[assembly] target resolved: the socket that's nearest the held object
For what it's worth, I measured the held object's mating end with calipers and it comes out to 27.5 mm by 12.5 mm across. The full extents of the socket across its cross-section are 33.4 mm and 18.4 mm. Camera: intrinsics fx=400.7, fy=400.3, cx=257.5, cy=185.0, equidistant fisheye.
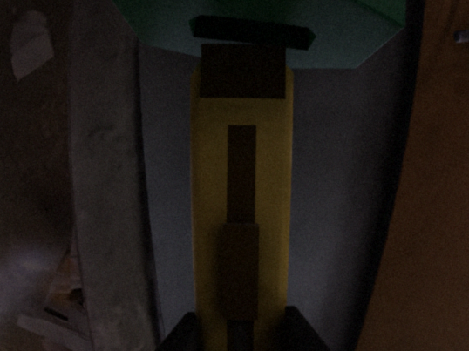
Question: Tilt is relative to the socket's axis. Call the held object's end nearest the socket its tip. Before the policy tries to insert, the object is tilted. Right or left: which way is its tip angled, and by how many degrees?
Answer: Left, 6 degrees
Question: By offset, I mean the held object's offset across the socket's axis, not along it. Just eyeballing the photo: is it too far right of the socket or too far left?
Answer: It's too far left.
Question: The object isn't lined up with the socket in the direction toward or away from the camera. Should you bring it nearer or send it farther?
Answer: Nearer
